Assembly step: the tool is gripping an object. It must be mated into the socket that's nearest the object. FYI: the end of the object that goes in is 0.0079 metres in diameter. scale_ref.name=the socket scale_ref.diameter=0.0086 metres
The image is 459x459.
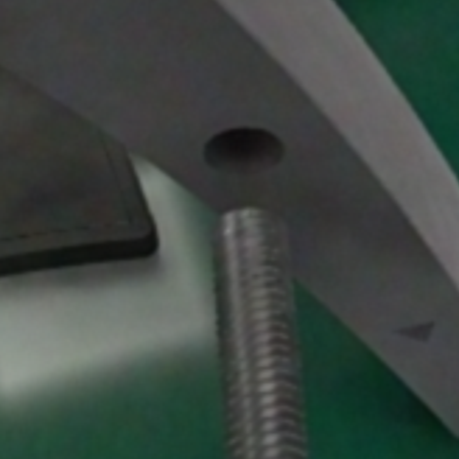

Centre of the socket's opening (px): [243, 152]
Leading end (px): [248, 231]
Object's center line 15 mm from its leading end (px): [257, 339]
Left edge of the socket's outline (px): [202, 154]
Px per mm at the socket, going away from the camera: 5.5
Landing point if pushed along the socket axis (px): [244, 169]
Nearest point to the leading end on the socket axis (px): [248, 214]

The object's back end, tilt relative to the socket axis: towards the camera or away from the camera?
Towards

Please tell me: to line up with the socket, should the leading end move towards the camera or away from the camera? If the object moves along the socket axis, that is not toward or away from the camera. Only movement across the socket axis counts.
Towards

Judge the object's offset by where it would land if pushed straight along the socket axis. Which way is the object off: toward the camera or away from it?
Away from the camera, 3.3 mm.

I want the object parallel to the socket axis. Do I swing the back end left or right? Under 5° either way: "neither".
neither
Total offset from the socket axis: 3.3 mm
